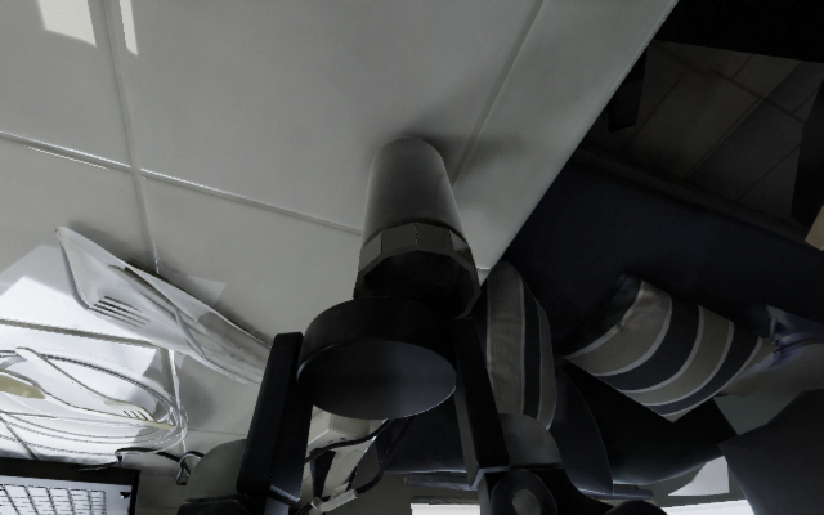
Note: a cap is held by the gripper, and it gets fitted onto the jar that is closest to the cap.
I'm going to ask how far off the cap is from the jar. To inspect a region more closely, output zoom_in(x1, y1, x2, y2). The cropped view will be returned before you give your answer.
zoom_in(180, 130, 510, 460)
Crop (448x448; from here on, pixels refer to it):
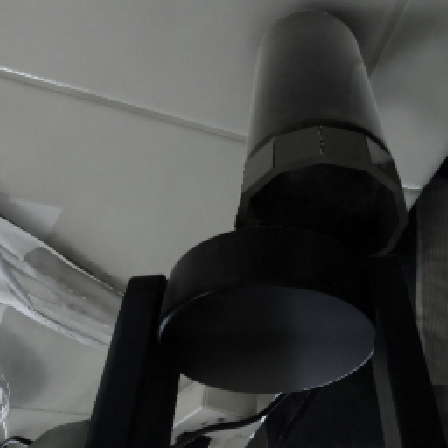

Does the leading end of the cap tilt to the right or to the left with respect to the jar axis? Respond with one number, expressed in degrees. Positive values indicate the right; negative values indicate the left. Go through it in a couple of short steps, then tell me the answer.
Leading end at (271, 293)
10 mm back along its center line: (270, 334)
If it were straight, that would be at (270, 334)
The difference has a component of 0.6 px to the right
At about 4.82 px/mm, that's 0.6 / 4.82 = 0.1 mm
Its rear end leans asin(0.1 / 10) = 1° that way, so its leading end points to the left
So: -1

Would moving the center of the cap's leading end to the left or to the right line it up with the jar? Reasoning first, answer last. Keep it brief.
Leading end at (271, 293), jar at (322, 225)
Gap along the axis ≈ 9.7 mm
Pushed straight on, it lands at (272, 259)
Its miss has a component of 50.2 px to the left
Scale that way ≈ 4.25 px/mm
Offset = 50.2 / 4.25 = 11.8 mm
So: right

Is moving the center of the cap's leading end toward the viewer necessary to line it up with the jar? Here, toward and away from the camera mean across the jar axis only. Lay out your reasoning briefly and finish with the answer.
Leading end at (271, 293), jar at (322, 225)
Gap along the axis ≈ 9.7 mm
Pushed straight on, it lands at (272, 259)
Its miss has a component of 33.1 px away from the viewer
Scale that way ≈ 2.85 px/mm
Offset = 33.1 / 2.85 = 11.6 mm
So: yes

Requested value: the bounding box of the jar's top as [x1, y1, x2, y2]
[235, 155, 408, 279]

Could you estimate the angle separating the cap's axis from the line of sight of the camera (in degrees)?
56

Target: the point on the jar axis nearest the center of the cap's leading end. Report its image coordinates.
(325, 258)
